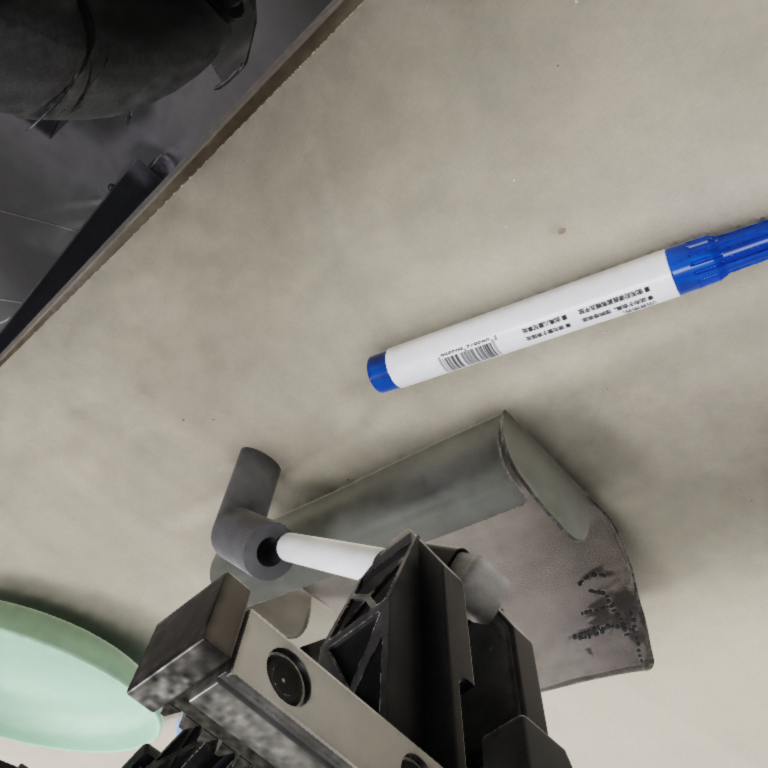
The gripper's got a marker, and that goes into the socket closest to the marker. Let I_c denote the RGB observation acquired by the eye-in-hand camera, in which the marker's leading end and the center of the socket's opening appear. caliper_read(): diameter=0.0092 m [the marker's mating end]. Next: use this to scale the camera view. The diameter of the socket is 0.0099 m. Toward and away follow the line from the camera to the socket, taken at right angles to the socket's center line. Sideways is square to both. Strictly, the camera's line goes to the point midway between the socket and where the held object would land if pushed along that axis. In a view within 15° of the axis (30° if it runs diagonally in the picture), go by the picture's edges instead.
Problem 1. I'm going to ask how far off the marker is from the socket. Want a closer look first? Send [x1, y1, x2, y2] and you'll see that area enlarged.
[240, 480, 350, 590]
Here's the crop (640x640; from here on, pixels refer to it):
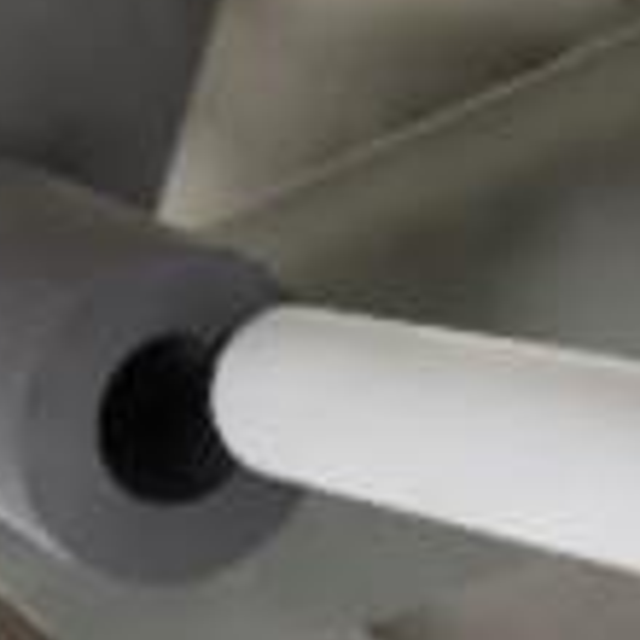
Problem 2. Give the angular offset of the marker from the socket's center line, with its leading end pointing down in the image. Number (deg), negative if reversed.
5
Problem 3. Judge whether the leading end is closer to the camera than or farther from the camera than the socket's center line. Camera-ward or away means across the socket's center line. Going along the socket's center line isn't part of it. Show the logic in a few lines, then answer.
Leading end at (254, 383), socket at (178, 418)
Gap along the axis ≈ 2.7 mm
Pushed straight in, it lands at (235, 373)
Its miss has a component of 30.3 px farther from the camera
Scale that way ≈ 15.77 px/mm
Offset = 30.3 / 15.77 = 1.9 mm
Answer: farther
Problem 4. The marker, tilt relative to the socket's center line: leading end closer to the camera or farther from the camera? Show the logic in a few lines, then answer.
If it were straight, the marker would be seen about 27° from end-on
It's seen about 21° from end-on
Its back end leans 27 - 21 = 6° closer to the camera, so its leading end points farther from the camera
Answer: farther
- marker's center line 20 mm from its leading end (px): (391, 412)
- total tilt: 8 degrees
